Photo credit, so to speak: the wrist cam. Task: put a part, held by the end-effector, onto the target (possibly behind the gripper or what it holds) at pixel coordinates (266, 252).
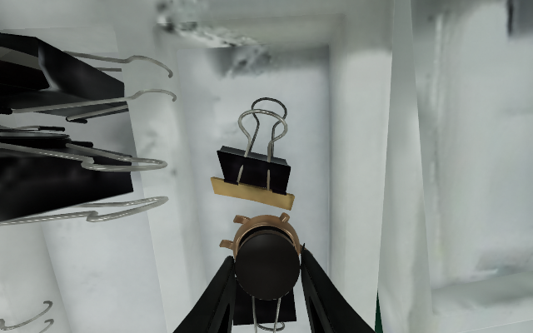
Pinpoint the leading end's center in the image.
(267,260)
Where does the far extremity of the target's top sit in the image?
(266,281)
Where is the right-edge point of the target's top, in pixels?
(299,252)
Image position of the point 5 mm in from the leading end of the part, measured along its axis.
(267,264)
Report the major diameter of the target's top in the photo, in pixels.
65
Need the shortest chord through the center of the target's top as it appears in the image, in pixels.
59
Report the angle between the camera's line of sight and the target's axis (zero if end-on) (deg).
35.2
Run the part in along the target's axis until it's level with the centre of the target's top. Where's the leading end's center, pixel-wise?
(267,252)
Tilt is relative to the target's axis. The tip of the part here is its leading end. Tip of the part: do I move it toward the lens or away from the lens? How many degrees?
Toward the lens, 11.2°
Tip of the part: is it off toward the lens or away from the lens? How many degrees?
Away from the lens, 11.2°
